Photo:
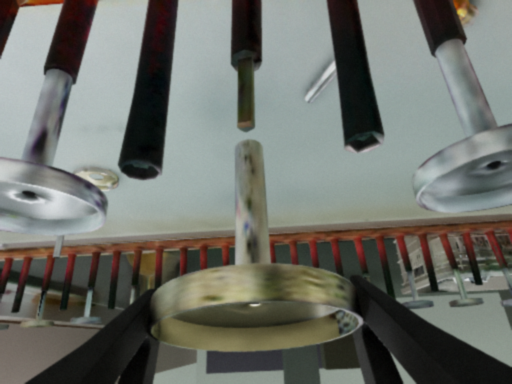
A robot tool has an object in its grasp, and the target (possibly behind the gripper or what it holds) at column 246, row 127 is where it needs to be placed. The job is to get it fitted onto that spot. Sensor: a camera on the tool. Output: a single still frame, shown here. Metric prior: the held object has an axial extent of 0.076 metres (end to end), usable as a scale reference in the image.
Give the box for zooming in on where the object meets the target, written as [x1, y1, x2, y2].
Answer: [180, 100, 300, 220]
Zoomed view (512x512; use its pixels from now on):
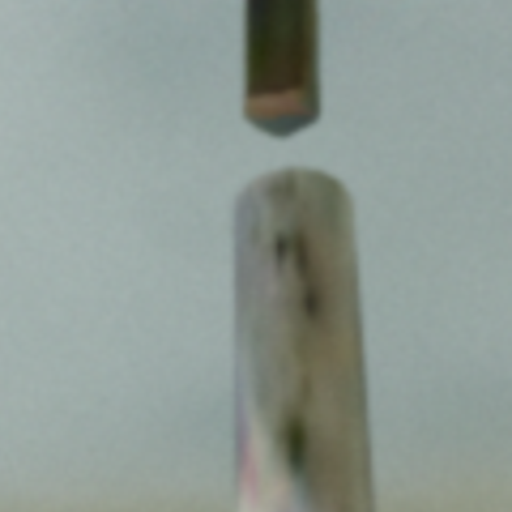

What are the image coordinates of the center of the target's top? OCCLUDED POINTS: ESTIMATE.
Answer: (282, 116)

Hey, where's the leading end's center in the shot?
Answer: (294, 209)

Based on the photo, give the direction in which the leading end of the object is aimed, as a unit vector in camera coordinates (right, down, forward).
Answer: [-0.04, -0.82, 0.57]

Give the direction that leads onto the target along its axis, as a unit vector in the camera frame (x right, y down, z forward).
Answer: [-0.04, -0.91, 0.42]

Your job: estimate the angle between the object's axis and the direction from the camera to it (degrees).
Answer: 47.7°

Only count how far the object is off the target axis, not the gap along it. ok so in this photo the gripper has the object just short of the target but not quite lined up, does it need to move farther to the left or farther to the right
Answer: farther to the left

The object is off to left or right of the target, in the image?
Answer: Right

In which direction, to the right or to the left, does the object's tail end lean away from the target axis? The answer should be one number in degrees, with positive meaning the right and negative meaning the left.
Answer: -0.2

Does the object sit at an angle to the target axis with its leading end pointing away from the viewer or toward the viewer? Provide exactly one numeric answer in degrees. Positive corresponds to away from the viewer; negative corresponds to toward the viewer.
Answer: 10.3
